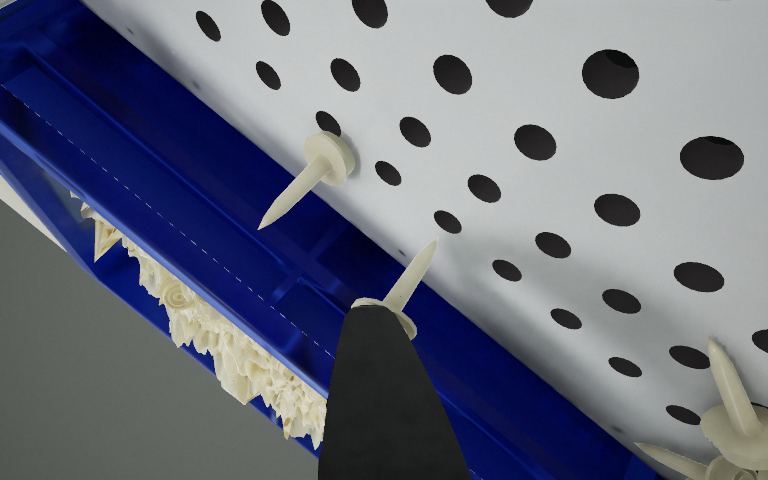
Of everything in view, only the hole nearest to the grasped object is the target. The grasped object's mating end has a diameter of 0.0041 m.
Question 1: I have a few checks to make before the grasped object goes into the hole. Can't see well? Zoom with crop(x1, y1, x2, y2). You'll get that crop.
crop(340, 180, 470, 310)
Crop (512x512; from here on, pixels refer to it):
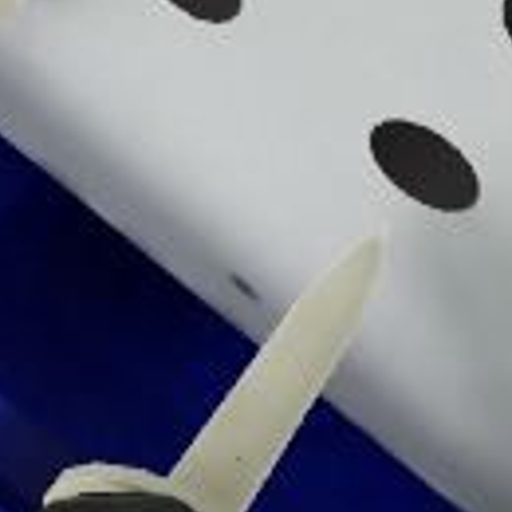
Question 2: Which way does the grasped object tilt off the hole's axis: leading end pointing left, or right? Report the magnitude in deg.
Left, 2°
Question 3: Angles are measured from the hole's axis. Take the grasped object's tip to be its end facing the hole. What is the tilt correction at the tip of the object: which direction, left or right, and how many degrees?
Right, 2°
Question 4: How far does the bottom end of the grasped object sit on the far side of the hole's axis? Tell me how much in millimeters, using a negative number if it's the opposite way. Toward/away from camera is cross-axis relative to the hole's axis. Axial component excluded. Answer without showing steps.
-1.5
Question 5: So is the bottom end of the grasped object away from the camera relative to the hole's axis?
No
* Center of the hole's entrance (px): [423, 166]
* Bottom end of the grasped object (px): [390, 221]
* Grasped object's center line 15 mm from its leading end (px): [296, 362]
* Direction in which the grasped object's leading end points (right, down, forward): [0.52, -0.71, 0.48]
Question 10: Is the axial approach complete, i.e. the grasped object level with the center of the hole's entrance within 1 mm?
No
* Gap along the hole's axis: 6.9 mm
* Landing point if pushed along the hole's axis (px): [434, 161]
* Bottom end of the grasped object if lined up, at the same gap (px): [380, 225]
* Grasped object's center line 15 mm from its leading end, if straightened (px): [288, 360]
